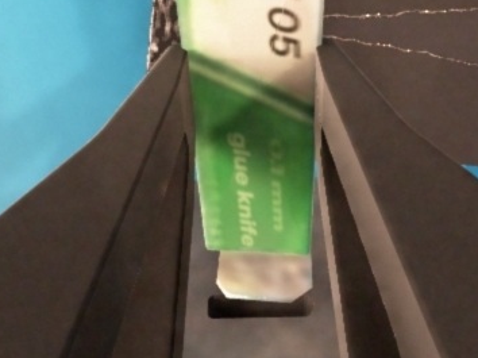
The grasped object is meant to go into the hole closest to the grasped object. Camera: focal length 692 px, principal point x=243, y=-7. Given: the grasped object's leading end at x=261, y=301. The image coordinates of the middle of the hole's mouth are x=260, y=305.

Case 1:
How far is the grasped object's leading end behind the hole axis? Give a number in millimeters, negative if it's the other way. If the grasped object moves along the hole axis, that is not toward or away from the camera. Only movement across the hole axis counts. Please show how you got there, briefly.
Leading end at x=261, y=301, hole at x=260, y=305
Gap along the axis ≈ 4.2 mm
Pushed straight in, it lands at x=261, y=315
Its miss has a component of 9.6 px toward the viewer
Scale that way ≈ 3.73 px/mm
Offset = 9.6 / 3.73 = 2.6 mm
=> -2.6
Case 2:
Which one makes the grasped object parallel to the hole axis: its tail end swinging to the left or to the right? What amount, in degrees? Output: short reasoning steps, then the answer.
Leading end at x=261, y=301
50 mm back along its center line: x=259, y=132
If it were straight, that would be at x=260, y=103
The difference has a component of 1.0 px to the left
At about 5.5 px/mm, that's 1.0 / 5.5 = 0.2 mm
Its tail end leans asin(0.2 / 50) = 0° that way
=> 0 degrees
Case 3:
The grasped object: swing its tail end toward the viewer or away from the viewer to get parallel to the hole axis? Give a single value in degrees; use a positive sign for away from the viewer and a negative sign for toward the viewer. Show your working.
Leading end at x=261, y=301
50 mm back along its center line: x=259, y=132
If it were straight, that would be at x=260, y=103
The difference has a component of 25.4 px toward the viewer
At about 3.12 px/mm, that's 25.4 / 3.12 = 8.1 mm
Its tail end leans asin(8.1 / 50) = 9° that way, so its leading end points away from the viewer
=> 9
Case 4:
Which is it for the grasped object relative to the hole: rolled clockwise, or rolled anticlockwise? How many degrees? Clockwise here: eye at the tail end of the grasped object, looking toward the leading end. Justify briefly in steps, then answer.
Across its leading end, its midline runs from x=227, y=300 to x=296, y=301
Matched to the hole, that would run from x=227, y=302 to x=295, y=300
So it's rolled about 3° clockwise
=> clockwise, 3 degrees
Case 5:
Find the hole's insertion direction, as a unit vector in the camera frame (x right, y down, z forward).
[0.02, 0.92, 0.40]
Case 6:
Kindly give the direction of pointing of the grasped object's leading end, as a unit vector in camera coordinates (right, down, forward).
[0.02, 0.84, 0.55]
